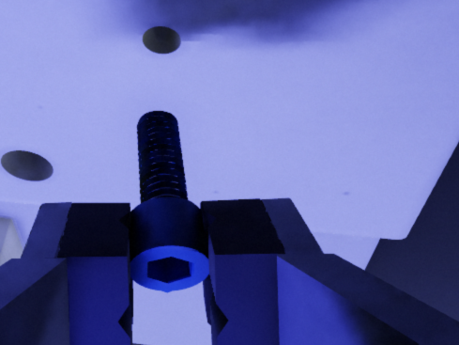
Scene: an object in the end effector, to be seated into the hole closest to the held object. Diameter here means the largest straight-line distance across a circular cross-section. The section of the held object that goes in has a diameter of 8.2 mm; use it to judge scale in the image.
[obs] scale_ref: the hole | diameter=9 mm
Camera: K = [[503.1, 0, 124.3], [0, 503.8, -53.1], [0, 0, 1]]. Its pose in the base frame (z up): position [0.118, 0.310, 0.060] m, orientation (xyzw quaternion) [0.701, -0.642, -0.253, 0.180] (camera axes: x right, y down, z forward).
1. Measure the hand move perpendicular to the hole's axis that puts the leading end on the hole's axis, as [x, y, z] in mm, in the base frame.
[0.0, 0.6, 0.0]
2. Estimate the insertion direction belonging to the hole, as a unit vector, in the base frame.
[0.00, 0.00, -1.00]
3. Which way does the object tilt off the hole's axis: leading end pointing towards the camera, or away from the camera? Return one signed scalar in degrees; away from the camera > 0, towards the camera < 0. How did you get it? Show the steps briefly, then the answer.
Leading end at [157, 122]
20 mm back along its center line: [164, 219]
If it were straight, that would be at [148, 224]
The difference has a component of 6.2 px towards the camera
At about 2.97 px/mm, that's 6.2 / 2.97 = 2.1 mm
Its back end leans asin(2.1 / 20) = 6° that way, so its leading end points away from the camera
Answer: 6
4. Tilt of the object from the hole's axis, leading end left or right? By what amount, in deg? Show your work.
Leading end at [157, 122]
20 mm back along its center line: [164, 219]
If it were straight, that would be at [148, 224]
The difference has a component of 15.1 px right
At about 6.01 px/mm, that's 15.1 / 6.01 = 2.5 mm
Its back end leans asin(2.5 / 20) = 7° that way, so its leading end points left
Answer: left, 7°
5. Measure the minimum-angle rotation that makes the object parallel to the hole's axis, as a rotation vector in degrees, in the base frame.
[-7, -6, 0]
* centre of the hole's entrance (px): [161, 40]
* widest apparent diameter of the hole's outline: 38 px
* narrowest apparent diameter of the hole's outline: 27 px
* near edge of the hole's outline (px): [162, 27]
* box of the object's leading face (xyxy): [136, 108, 177, 137]
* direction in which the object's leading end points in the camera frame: [0.00, -0.50, 0.87]
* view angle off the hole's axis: 46°
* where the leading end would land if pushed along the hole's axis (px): [164, 40]
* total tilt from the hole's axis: 9°
